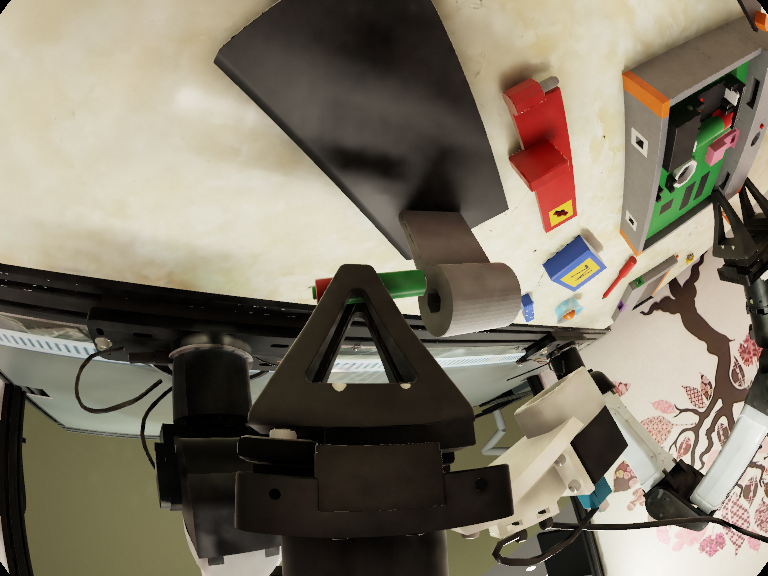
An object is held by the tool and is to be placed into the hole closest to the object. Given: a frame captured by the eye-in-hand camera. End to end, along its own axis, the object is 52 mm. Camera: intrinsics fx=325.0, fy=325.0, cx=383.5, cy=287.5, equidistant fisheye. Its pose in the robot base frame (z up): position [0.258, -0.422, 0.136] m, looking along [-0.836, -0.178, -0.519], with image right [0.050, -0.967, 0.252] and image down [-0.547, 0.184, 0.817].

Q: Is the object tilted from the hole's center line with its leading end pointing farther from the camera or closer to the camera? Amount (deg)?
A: closer, 6°
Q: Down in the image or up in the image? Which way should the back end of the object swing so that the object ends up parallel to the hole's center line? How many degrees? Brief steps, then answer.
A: Leading end at x=422, y=282
50 mm back along its center line: x=316, y=292
If it were straight, that would be at x=317, y=289
The difference has a component of 2.5 px down in the image
At about 2.29 px/mm, that's 2.5 / 2.29 = 1.1 mm
Its back end leans asin(1.1 / 50) = 1° that way, so its leading end points up in the image
Final answer: up, 1°
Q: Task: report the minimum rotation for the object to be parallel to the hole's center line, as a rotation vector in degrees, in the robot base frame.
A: [2, 0, -6]
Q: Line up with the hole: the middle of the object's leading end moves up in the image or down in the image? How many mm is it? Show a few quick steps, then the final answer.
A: Leading end at x=422, y=282, hole at x=433, y=301
Gap along the axis ≈ 5.6 mm
Pushed straight in, it lands at x=432, y=281
Its miss has a component of 19.9 px up in the image
Scale that way ≈ 2.06 px/mm
Offset = 19.9 / 2.06 = 9.7 mm
Final answer: down, 9.7 mm
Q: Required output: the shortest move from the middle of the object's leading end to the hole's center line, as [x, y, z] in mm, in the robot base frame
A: [-5.1, 1.1, 8.1]
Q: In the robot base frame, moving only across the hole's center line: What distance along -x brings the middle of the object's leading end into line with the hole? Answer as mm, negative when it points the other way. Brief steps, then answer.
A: Move down in the image ≈ 9.6 mm, along [-0.52, 0.11, 0.85]
Move farther from the camera ≈ 0.1 mm, along [-0.83, 0.17, -0.53]
x: 9.6 × -0.52 + 0.1 × -0.83 = -5.1 mm
Final answer: 5.1
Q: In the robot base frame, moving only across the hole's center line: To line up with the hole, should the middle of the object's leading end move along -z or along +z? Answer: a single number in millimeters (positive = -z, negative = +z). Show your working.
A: Move down in the image ≈ 9.6 mm, along [-0.52, 0.11, 0.85]
Move farther from the camera ≈ 0.1 mm, along [-0.83, 0.17, -0.53]
z: 9.6 × 0.85 + 0.1 × -0.53 = 8.1 mm
Final answer: -8.1
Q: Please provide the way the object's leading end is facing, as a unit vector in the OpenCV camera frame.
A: [0.97, -0.10, 0.24]
